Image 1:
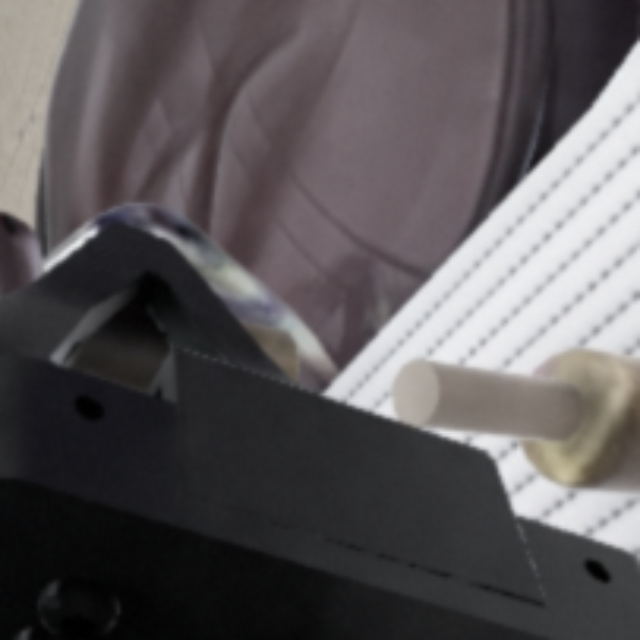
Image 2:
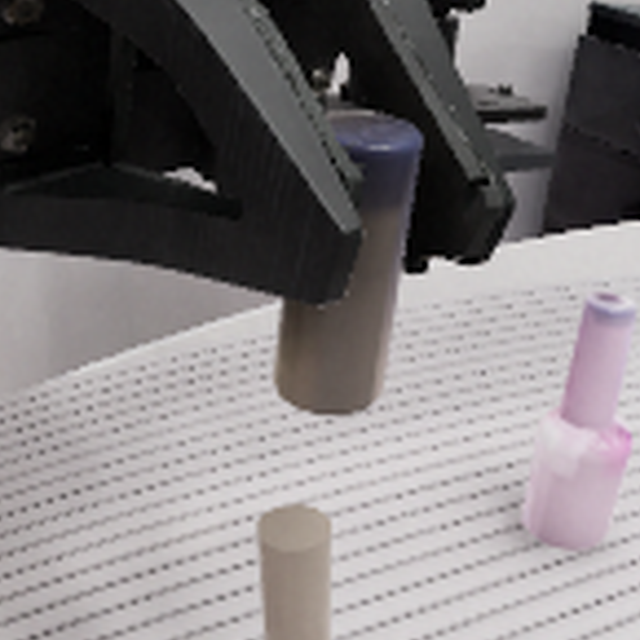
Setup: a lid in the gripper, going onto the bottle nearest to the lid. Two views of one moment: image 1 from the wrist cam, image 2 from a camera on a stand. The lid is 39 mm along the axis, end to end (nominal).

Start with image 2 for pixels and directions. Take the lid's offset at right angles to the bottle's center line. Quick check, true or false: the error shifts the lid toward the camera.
True

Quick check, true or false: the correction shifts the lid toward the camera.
False

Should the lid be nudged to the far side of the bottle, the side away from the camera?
Yes

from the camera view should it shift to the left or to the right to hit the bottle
to the left

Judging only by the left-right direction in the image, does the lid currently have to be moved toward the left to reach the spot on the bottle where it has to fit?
Yes

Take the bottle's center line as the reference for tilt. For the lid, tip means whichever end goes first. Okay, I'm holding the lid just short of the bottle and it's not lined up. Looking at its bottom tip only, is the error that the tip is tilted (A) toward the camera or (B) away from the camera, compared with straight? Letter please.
B

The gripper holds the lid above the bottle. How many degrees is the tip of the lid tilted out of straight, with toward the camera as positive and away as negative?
-6°

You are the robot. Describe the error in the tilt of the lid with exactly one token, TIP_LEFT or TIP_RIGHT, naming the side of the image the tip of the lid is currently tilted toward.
TIP_LEFT

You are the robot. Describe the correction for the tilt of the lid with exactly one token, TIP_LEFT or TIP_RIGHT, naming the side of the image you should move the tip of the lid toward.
TIP_RIGHT

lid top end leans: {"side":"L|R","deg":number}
{"side":"R","deg":4}
